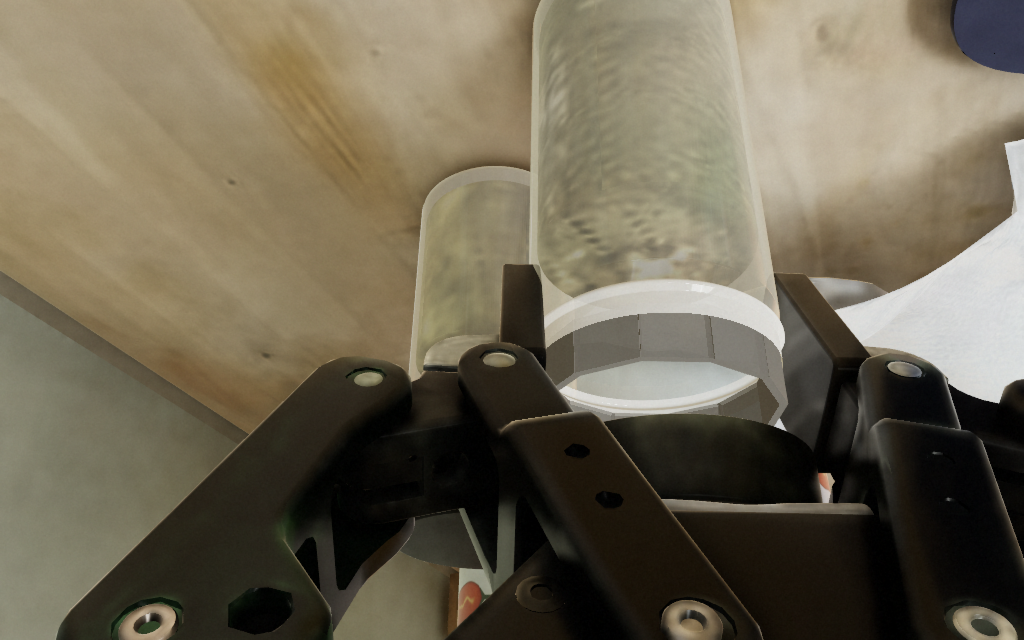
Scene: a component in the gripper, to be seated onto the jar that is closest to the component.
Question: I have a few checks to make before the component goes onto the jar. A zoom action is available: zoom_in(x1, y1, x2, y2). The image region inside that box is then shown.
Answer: zoom_in(410, 150, 900, 640)
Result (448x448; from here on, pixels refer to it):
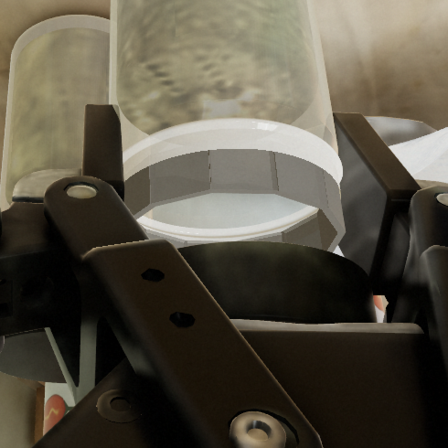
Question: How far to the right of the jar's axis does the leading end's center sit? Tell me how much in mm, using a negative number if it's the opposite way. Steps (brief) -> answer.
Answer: Leading end at (232, 296), jar at (226, 244)
Gap along the axis ≈ 10.0 mm
Pushed straight on, it lands at (228, 247)
Its miss has a component of 1.5 px to the right
Scale that way ≈ 5.18 px/mm
Offset = 1.5 / 5.18 = 0.3 mm
Answer: 0.3
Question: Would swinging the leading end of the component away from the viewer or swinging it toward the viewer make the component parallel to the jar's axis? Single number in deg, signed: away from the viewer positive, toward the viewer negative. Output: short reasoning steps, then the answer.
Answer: If it were straight, the component would be seen about 69° from end-on
It's seen about 69° from end-on
Its tail end leans 69 - 69 = 0°
Answer: 0
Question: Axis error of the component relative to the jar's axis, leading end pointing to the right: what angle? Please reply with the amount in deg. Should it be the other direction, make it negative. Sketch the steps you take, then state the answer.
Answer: Leading end at (232, 296)
10 mm back along its center line: (236, 348)
If it were straight, that would be at (236, 347)
The difference has a component of 0.5 px to the left
At about 5.53 px/mm, that's 0.5 / 5.53 = 0.1 mm
Its tail end leans asin(0.1 / 10) = 1° that way, so its leading end points to the right
Answer: 1
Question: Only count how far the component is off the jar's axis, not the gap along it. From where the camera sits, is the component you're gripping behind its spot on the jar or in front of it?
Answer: Behind
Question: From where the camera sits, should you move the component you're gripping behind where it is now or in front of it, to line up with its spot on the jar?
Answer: In front
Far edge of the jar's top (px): (230, 286)
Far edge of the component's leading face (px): (235, 338)
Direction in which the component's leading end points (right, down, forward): [0.02, -0.86, 0.51]
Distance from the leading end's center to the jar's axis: 1.9 mm
